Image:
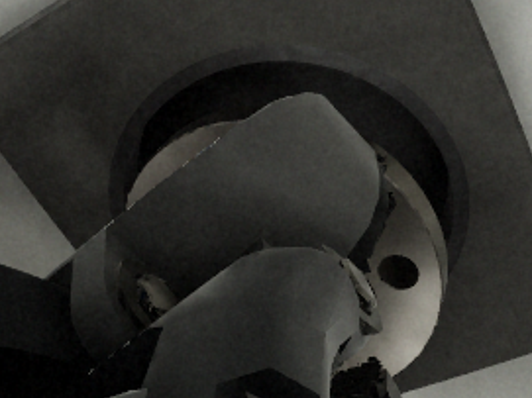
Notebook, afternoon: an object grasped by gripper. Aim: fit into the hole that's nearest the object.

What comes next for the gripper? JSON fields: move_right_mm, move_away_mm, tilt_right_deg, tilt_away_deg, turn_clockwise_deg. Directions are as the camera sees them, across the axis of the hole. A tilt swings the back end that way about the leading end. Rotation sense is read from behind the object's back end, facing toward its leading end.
{"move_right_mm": -0.7, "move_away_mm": -0.6, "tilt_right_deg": 12, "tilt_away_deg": -1, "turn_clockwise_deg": 0}
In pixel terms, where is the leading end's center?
[284, 255]
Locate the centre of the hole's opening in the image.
[286, 217]
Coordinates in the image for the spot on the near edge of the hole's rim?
[308, 63]
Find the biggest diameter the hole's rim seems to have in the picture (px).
332 px
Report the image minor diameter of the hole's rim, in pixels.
275 px
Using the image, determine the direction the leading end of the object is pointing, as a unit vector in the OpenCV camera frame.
[0.29, -0.58, 0.76]
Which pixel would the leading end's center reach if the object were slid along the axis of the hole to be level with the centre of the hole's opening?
[289, 220]
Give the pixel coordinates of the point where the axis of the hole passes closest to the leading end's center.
[281, 251]
